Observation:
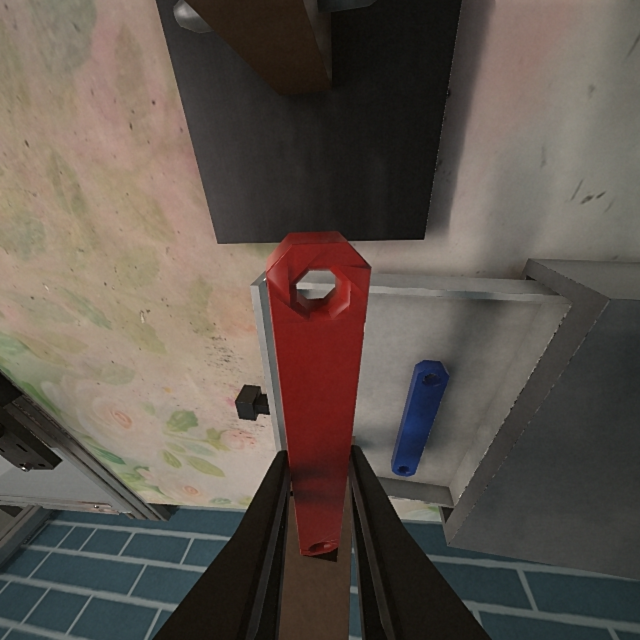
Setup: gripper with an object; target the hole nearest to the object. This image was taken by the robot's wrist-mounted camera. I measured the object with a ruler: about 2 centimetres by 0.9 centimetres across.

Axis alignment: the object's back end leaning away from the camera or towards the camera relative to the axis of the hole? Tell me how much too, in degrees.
towards, 2 degrees
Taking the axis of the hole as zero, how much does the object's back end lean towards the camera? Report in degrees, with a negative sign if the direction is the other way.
2
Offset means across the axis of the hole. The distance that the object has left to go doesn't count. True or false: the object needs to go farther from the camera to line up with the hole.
True
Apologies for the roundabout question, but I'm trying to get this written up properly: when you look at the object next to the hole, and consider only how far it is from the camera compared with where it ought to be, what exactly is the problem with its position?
It's too close to the camera
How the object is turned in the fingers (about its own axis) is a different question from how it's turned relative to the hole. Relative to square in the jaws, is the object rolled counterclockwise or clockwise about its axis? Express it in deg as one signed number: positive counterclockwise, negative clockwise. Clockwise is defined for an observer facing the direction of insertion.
8
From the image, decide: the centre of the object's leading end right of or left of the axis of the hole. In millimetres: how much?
left, 0.7 mm
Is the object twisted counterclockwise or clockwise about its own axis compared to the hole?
counterclockwise
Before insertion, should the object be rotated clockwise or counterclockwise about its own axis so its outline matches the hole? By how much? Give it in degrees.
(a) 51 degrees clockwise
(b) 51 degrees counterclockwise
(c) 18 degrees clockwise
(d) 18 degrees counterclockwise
c
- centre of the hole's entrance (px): (320, 547)
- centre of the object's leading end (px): (318, 542)
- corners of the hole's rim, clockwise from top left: (304, 532), (338, 539), (336, 562), (300, 554)
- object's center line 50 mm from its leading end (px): (318, 499)
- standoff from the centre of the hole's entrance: 27.3 mm
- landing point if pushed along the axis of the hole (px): (319, 561)
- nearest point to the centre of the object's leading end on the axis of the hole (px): (319, 527)
